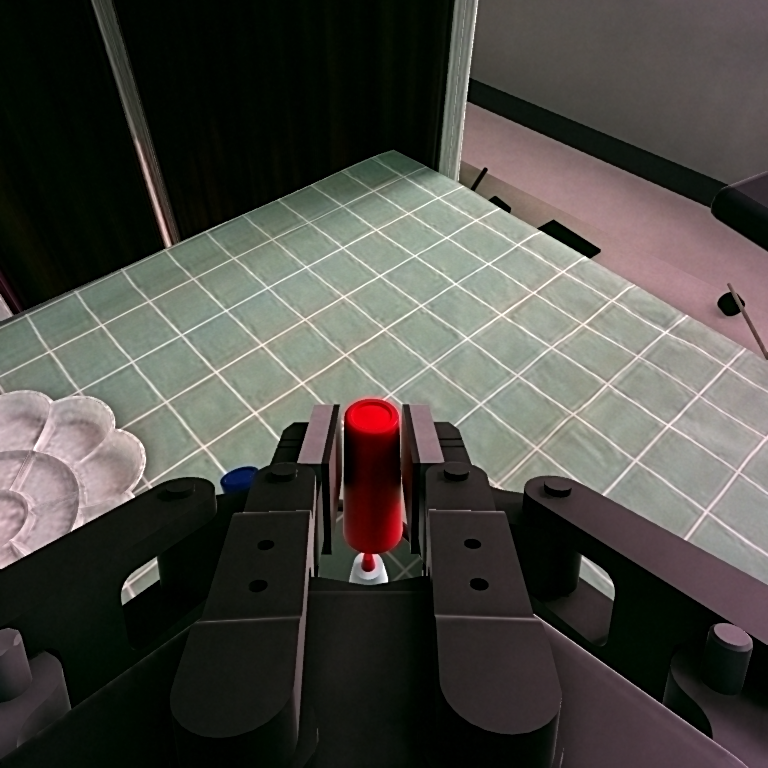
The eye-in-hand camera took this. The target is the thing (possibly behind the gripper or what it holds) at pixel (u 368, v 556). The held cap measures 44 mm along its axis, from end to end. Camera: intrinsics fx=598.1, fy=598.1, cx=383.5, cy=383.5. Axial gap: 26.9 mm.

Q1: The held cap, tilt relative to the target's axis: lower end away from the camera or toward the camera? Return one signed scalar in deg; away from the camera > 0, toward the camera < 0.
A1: -11
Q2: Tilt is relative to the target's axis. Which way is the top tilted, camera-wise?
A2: Away from the camera.
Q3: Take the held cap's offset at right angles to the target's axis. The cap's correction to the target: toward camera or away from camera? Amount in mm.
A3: Away from camera, 4.1 mm.
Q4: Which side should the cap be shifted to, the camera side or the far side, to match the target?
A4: The far side, 4.1 mm.
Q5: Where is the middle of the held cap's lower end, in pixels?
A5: [372, 529]
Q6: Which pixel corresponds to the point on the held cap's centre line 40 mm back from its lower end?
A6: [371, 427]
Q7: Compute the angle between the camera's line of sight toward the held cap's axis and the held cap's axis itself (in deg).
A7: 38°
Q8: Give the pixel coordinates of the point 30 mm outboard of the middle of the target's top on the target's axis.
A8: [366, 511]
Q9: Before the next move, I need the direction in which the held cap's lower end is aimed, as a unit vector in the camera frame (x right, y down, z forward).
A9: [-0.01, 0.78, 0.63]
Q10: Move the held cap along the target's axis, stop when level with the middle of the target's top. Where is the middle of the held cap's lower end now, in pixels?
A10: [373, 568]
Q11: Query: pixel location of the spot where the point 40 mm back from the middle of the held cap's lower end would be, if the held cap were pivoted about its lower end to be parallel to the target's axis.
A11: [371, 452]
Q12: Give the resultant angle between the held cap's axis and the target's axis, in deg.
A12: 11°
